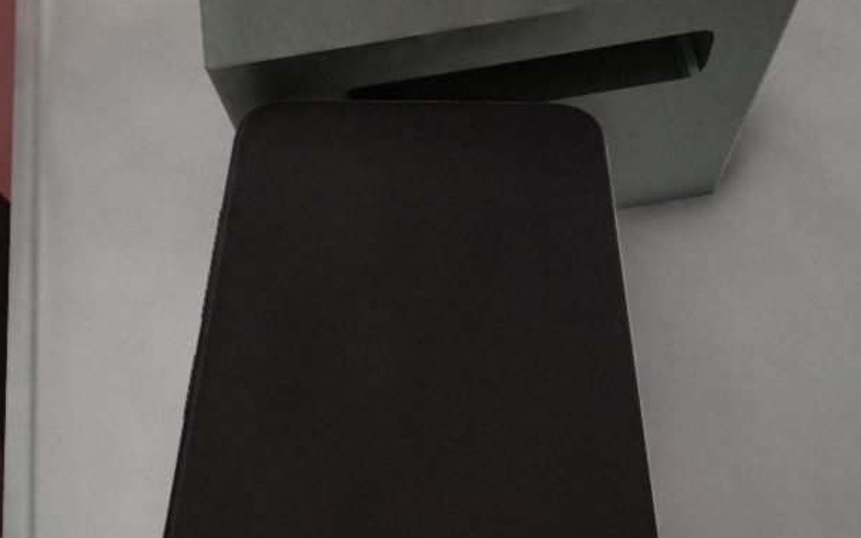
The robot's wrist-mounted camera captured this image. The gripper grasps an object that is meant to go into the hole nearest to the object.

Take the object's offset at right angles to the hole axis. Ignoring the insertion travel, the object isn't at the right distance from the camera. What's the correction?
Move it farther from the camera.
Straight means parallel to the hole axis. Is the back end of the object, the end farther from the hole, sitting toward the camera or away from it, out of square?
Toward the camera
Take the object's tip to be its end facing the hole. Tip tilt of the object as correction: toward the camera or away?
As correction, the tip should be tilted 14° toward the camera.
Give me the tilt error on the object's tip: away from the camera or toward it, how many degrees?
Away from the camera, 14°
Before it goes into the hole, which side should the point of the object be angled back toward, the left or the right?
It should be angled back toward the left.
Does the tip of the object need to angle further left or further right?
Further left
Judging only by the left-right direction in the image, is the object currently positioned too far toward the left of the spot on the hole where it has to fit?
Yes
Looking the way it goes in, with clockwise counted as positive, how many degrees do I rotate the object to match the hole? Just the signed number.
-5
